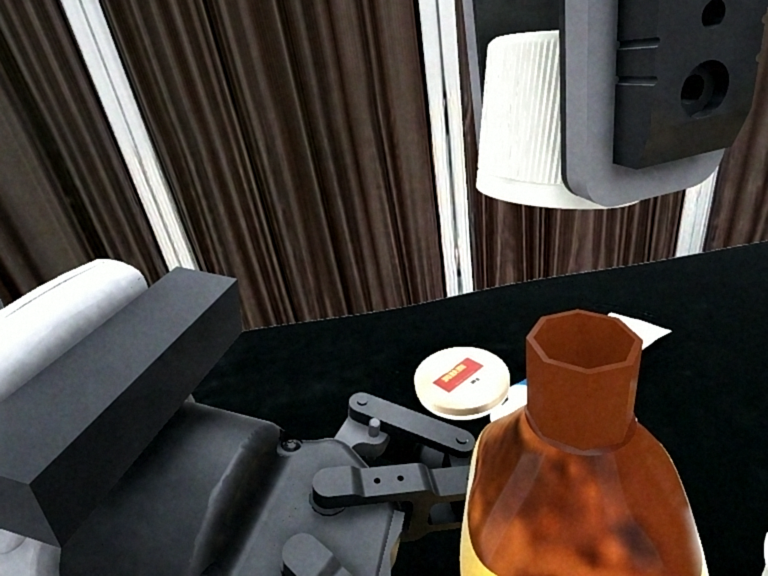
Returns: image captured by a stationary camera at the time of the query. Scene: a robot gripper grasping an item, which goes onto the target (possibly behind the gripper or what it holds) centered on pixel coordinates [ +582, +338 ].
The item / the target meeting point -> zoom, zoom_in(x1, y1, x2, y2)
zoom_in(400, 130, 700, 430)
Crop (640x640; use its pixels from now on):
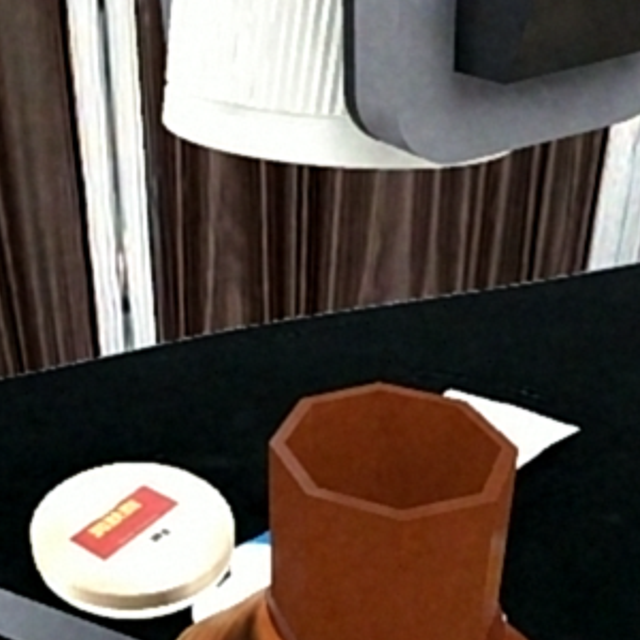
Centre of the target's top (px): (389, 444)
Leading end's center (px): (330, 128)
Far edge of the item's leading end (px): (334, 98)
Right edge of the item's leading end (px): (514, 141)
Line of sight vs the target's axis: 54°
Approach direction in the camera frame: [0.15, 0.87, 0.48]
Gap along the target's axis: 34 mm
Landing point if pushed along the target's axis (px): (324, 441)

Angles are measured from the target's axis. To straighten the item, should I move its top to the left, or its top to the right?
Top to the left

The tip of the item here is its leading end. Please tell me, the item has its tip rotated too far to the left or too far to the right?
Too far to the left.

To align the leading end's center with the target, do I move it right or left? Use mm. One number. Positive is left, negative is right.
-6

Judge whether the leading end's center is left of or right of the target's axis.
Left

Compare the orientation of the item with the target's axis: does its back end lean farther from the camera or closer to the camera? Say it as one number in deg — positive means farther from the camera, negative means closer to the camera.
+8

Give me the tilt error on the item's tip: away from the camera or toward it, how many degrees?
Toward the camera, 8°
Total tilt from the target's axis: 10°
